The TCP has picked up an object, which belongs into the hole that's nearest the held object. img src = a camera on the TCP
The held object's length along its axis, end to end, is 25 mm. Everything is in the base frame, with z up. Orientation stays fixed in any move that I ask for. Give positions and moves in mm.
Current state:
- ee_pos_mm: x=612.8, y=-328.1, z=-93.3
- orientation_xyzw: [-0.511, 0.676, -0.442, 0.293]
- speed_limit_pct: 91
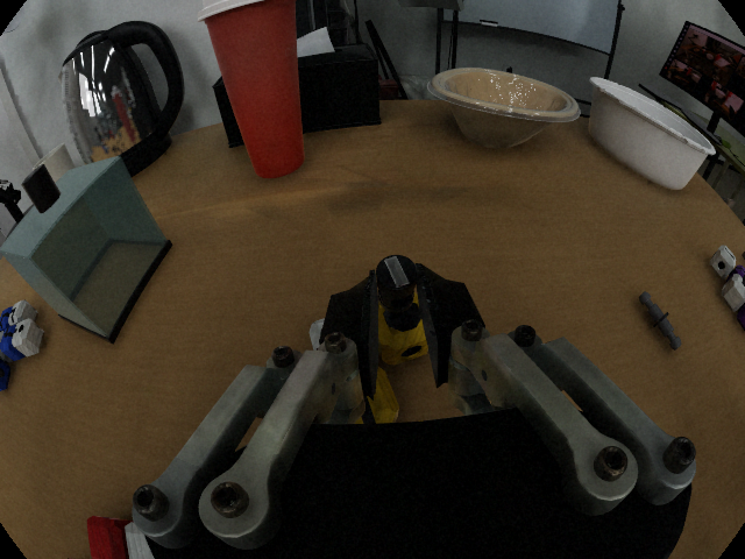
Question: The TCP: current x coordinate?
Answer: 612.8

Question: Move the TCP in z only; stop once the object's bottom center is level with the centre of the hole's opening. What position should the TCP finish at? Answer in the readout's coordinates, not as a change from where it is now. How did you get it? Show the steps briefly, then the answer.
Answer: Now at x=612.8, y=-328.1, z=-93.3
Move by x=0.0, y=0.0, z=-5.7
x: 612.8 + 0.0 = 612.8
y: -328.1 + 0.0 = -328.1
z: -93.3 - 5.7 = -99.0
Final answer: x=612.8, y=-328.1, z=-99.0
